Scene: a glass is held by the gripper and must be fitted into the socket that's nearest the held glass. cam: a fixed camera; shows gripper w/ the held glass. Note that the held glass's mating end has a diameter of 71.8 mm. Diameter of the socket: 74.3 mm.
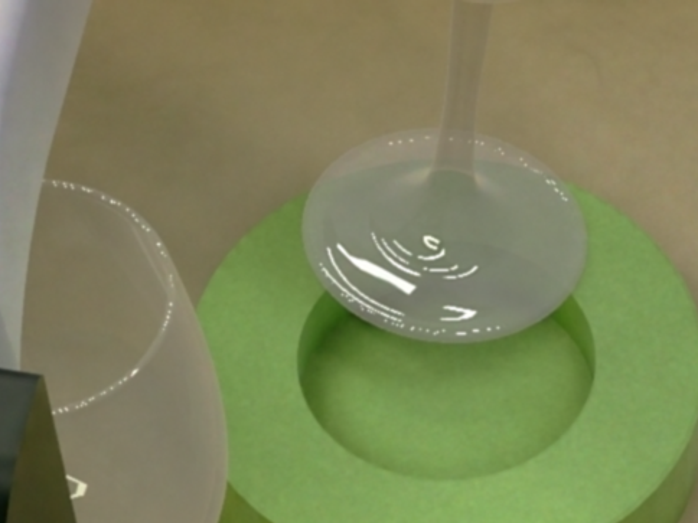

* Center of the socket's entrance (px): (446, 358)
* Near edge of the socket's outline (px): (448, 480)
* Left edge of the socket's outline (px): (296, 360)
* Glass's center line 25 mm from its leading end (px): (452, 170)
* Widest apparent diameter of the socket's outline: 299 px
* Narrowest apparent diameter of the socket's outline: 238 px
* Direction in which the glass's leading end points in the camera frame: [-0.10, 0.65, 0.75]
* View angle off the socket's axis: 37 degrees
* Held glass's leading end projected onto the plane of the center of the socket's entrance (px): (444, 252)
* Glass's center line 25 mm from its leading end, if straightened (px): (443, 176)
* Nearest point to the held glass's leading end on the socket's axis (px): (446, 345)
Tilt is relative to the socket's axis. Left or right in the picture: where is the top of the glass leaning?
Right
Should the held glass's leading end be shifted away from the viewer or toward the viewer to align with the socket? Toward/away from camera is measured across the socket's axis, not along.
Toward
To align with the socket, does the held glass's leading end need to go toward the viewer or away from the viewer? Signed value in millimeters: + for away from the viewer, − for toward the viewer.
-33.4
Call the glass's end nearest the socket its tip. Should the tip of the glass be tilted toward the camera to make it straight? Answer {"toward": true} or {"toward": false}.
{"toward": false}
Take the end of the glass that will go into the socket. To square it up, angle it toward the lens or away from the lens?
Away from the lens
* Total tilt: 7 degrees
